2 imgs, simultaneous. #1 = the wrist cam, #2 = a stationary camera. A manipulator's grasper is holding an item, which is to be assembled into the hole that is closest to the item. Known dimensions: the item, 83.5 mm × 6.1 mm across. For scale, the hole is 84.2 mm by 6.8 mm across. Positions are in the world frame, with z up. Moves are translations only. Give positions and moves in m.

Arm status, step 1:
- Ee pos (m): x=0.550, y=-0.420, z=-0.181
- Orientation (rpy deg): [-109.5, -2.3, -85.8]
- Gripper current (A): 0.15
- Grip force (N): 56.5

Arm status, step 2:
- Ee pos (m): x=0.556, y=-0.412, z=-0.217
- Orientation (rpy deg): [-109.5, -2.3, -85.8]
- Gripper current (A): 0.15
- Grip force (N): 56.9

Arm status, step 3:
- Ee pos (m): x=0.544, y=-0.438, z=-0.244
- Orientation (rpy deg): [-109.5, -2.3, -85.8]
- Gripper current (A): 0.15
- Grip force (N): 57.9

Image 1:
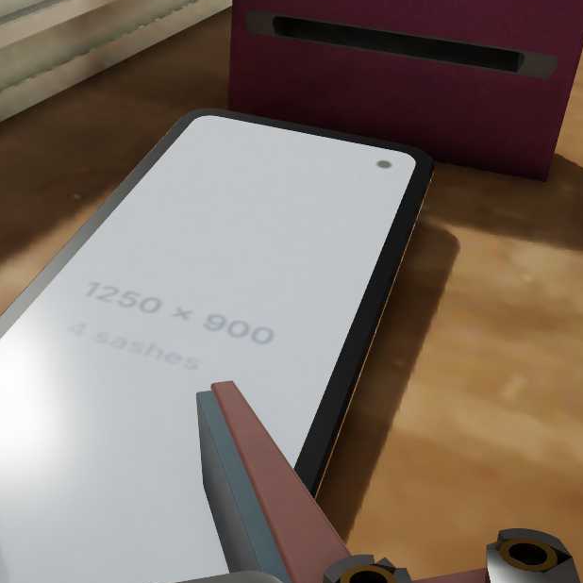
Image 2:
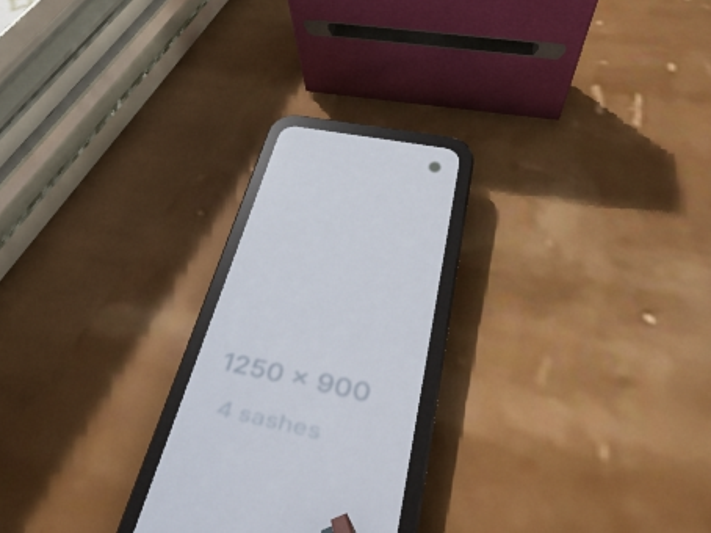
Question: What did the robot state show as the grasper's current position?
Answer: x=0.544, y=-0.438, z=-0.244

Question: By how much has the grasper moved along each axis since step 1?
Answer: x=-0.006, y=-0.018, z=-0.063
